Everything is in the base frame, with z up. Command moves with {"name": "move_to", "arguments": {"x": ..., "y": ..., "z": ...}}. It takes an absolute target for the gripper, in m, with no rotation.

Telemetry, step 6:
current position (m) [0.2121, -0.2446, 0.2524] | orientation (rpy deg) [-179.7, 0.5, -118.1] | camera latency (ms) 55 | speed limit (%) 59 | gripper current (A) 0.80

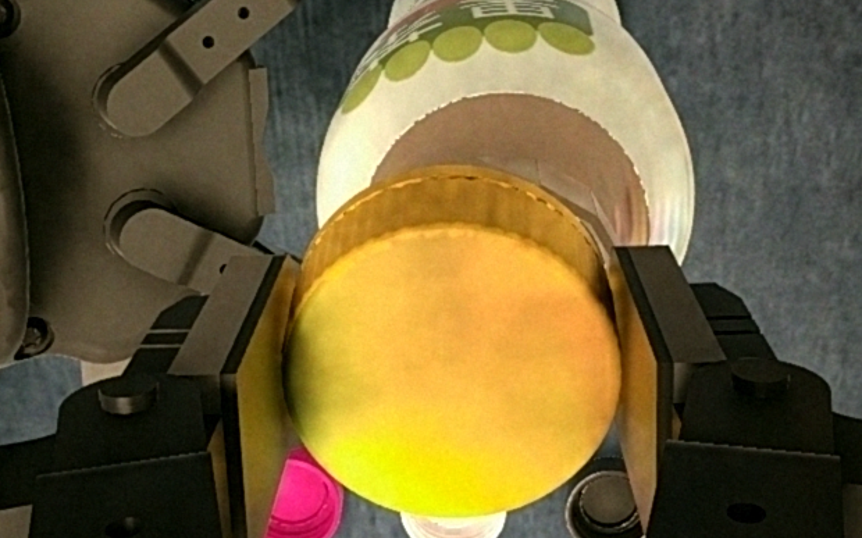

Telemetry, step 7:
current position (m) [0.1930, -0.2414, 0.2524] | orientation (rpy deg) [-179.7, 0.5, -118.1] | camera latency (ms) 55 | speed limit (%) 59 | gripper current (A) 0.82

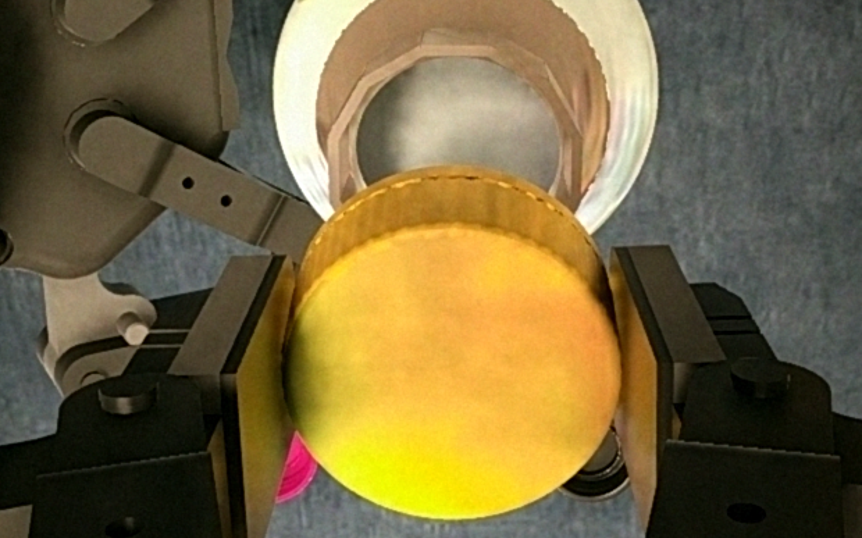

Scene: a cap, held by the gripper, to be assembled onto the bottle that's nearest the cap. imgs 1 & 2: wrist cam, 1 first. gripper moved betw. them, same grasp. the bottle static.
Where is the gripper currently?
[0.1930, -0.2414, 0.2524]
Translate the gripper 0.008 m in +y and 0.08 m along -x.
{"name": "move_to", "arguments": {"x": 0.1130, "y": -0.2334, "z": 0.2524}}
